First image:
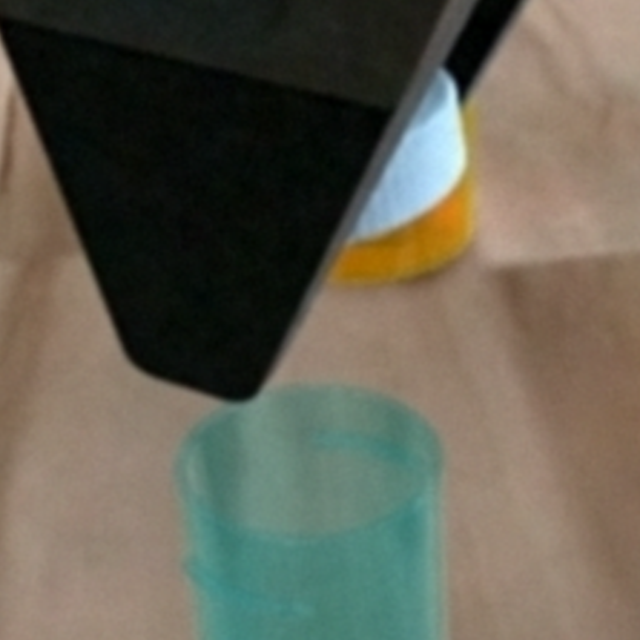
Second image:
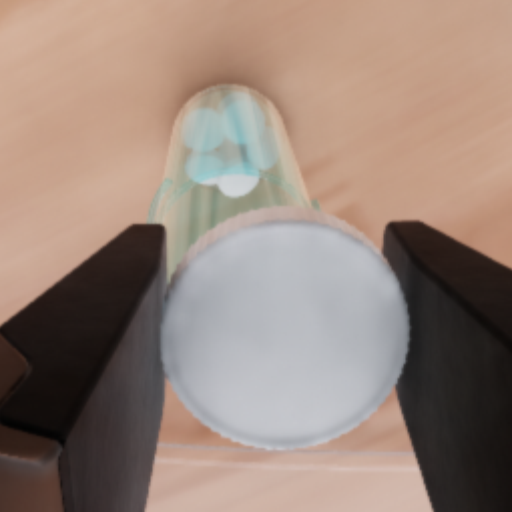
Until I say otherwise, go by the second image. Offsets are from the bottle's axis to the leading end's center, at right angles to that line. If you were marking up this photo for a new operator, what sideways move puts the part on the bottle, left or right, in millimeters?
Left, 4.5 mm
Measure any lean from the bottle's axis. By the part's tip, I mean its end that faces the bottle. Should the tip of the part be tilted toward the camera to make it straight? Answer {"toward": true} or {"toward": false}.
{"toward": true}
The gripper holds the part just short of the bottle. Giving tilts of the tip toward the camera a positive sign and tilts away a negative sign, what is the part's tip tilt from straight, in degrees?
-6°
